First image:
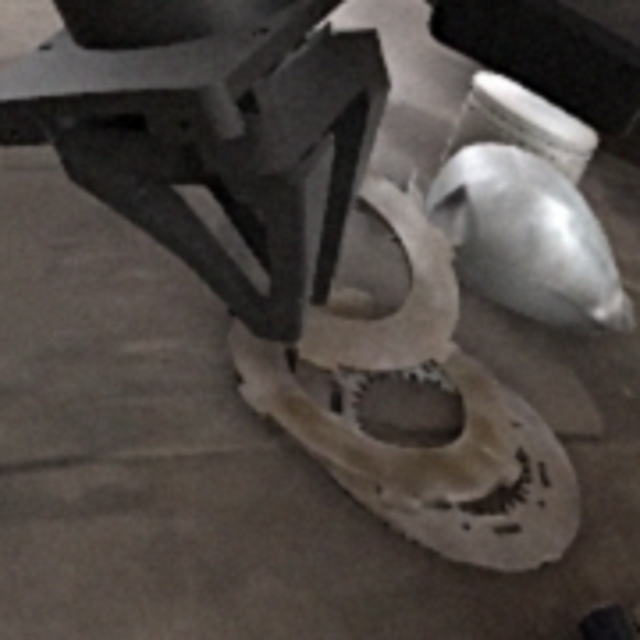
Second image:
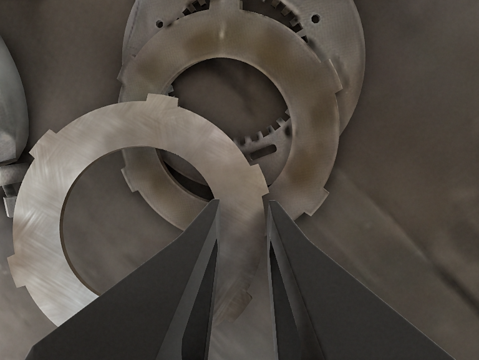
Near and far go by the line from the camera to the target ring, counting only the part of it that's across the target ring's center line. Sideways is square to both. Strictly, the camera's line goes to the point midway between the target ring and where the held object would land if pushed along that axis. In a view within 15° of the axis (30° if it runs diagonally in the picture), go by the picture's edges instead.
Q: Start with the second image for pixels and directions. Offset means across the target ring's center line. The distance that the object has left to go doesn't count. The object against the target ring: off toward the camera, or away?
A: away
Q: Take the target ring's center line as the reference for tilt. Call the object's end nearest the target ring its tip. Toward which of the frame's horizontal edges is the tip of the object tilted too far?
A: Toward the bottom edge
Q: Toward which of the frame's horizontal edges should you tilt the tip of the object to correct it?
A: Toward the top edge
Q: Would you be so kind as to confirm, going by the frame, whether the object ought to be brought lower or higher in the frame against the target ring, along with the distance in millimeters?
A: Higher, 21 mm
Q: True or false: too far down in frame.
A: True
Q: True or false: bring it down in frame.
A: False
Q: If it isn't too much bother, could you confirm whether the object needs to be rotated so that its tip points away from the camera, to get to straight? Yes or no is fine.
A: No
